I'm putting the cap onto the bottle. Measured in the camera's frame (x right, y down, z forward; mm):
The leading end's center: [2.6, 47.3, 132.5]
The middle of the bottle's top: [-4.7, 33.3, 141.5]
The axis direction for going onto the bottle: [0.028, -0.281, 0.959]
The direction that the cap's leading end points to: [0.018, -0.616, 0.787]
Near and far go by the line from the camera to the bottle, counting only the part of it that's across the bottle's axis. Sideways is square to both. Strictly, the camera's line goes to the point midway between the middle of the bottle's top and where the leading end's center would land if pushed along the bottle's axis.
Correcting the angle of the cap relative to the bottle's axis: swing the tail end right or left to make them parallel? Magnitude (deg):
left, 1.7 degrees
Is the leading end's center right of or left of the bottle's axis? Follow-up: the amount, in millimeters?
right, 8.2 mm
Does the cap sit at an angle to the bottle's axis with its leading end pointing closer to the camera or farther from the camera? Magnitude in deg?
closer, 21.7 degrees
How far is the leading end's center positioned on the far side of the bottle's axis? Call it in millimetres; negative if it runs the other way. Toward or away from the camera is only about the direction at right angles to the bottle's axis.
+10.5
